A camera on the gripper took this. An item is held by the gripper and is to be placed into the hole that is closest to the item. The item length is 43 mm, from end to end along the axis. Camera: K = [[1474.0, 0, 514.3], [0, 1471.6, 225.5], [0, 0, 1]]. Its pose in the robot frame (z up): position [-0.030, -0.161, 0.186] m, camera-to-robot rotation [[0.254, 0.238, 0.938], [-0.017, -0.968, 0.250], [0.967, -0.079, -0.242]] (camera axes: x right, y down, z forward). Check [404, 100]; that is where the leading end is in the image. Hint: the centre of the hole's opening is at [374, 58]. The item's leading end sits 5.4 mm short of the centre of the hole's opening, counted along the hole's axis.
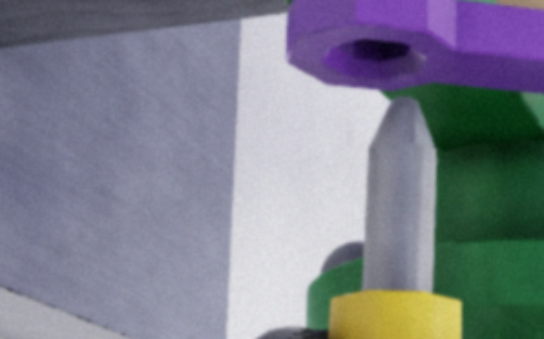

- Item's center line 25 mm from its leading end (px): [396, 333]
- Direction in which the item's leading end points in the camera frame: [0.01, -0.96, 0.27]
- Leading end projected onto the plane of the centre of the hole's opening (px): [405, 52]

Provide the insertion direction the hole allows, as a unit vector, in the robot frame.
[0.02, 1.00, 0.01]

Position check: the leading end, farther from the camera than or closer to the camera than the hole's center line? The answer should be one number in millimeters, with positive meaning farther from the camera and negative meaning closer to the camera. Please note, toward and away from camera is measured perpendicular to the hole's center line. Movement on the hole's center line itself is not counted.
-2.1

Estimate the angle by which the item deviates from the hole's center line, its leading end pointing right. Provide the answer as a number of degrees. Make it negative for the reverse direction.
1

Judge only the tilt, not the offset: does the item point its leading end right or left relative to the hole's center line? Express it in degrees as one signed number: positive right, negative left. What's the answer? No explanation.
1

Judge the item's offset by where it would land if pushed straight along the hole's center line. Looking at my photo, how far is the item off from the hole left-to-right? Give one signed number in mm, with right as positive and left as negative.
+3.3 mm

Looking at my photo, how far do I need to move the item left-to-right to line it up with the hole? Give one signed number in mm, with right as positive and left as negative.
-3.3 mm

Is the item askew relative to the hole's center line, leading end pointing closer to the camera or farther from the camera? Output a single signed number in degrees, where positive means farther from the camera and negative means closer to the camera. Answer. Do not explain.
0

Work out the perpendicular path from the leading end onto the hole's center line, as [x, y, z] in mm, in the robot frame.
[0.8, 0.0, -3.8]

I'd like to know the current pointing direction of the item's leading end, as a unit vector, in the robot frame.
[0.03, 1.00, 0.02]
